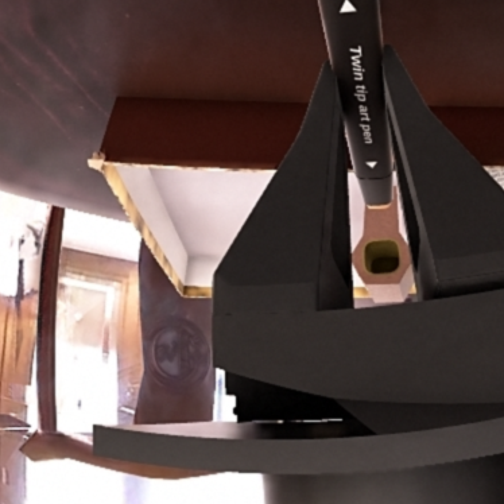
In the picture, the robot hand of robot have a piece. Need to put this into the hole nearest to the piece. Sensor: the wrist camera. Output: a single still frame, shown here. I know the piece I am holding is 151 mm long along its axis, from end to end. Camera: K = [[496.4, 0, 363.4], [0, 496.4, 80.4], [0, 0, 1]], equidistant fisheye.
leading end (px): (378, 198)
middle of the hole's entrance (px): (381, 256)
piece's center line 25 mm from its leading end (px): (374, 168)
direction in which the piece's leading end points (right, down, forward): [0.09, 0.64, 0.76]
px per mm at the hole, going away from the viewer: 1.6
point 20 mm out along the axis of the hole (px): (378, 246)
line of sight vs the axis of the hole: 17°
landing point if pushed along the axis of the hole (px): (393, 258)
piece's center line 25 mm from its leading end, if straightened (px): (372, 171)
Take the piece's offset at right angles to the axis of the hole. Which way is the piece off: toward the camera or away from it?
Toward the camera, 3.0 mm.
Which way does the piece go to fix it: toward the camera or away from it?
Away from the camera, 3.0 mm.
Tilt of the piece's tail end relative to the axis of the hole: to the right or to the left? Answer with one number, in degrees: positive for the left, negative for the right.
-3
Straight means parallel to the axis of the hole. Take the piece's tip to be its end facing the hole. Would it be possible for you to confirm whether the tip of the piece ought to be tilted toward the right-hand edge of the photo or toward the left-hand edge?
It ought to be tilted toward the right-hand edge.
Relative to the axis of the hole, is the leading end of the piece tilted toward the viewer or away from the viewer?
toward
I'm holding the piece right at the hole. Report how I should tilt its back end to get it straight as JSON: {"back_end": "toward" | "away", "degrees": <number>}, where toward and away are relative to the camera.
{"back_end": "toward", "degrees": 3}
